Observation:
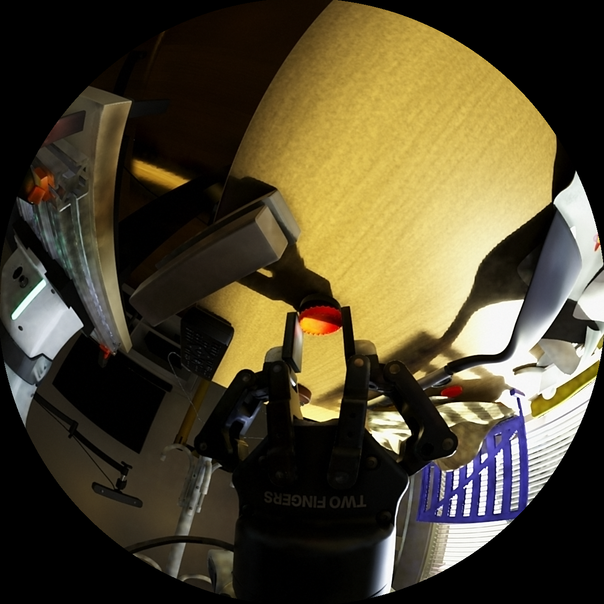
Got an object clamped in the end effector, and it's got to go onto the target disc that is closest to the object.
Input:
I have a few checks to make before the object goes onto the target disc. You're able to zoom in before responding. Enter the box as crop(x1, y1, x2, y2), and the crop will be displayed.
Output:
crop(260, 290, 360, 390)
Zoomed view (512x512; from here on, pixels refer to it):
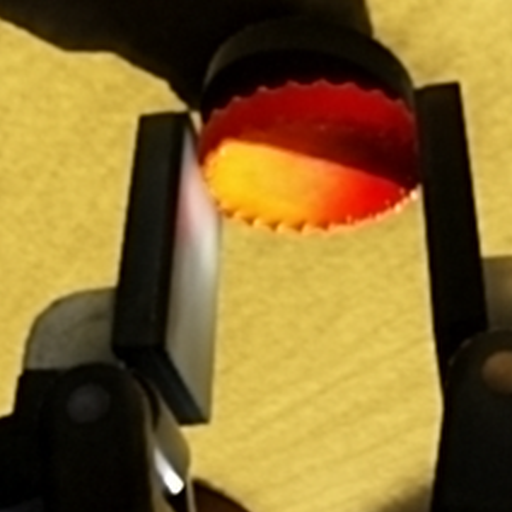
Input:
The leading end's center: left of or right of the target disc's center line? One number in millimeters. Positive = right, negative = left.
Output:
1.0
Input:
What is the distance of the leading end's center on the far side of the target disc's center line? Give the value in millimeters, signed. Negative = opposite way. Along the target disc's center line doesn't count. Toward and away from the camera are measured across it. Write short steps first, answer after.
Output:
Leading end at [309, 142], target disc at [305, 128]
Gap along the axis ≈ 6.2 mm
Pushed straight on, it lands at [315, 110]
Its miss has a component of 19.6 px toward the camera
Scale that way ≈ 4.59 px/mm
Offset = 19.6 / 4.59 = 4.3 mm
=> -4.3
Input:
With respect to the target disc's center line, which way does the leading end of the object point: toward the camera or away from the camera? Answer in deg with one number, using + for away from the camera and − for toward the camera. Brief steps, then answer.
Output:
Leading end at [309, 142]
10 mm back along its center line: [312, 205]
If it were straight, that would be at [299, 198]
The difference has a component of 6.4 px away from the camera
At about 4.51 px/mm, that's 6.4 / 4.51 = 1.4 mm
Its back end leans asin(1.4 / 10) = 8° that way, so its leading end points toward the camera
=> -8
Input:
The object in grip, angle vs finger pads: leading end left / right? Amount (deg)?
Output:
0 degrees
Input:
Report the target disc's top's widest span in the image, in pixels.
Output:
216 px
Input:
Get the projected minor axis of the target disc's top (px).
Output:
144 px
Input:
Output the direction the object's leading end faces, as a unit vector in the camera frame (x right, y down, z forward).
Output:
[0.01, -0.81, 0.58]
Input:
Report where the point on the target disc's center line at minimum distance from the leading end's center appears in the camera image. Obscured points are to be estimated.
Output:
[299, 160]
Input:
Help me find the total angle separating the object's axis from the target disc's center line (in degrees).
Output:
14 degrees
